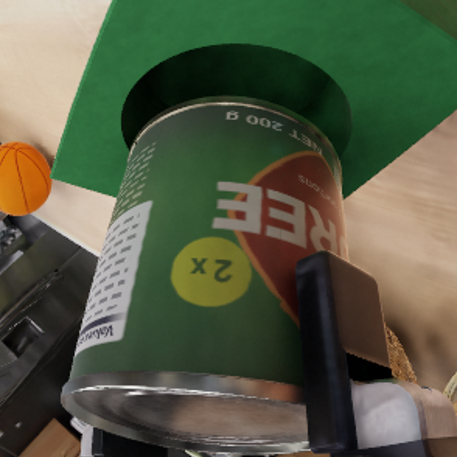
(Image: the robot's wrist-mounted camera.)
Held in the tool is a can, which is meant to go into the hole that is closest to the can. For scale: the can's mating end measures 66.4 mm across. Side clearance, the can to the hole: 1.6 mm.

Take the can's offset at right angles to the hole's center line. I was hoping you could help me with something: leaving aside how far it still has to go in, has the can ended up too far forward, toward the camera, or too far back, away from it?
back
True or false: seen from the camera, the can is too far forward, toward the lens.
False
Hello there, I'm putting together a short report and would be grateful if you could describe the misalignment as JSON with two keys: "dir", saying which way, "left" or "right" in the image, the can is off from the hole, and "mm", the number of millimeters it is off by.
{"dir": "left", "mm": 1}
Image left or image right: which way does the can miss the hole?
Image left
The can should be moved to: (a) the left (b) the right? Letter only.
b
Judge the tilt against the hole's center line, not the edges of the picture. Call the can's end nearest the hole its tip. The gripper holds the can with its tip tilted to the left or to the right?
The tip is tilted to the right.
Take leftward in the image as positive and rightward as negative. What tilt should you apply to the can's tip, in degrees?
4°
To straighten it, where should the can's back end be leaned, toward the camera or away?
It should be leaned away from the camera.
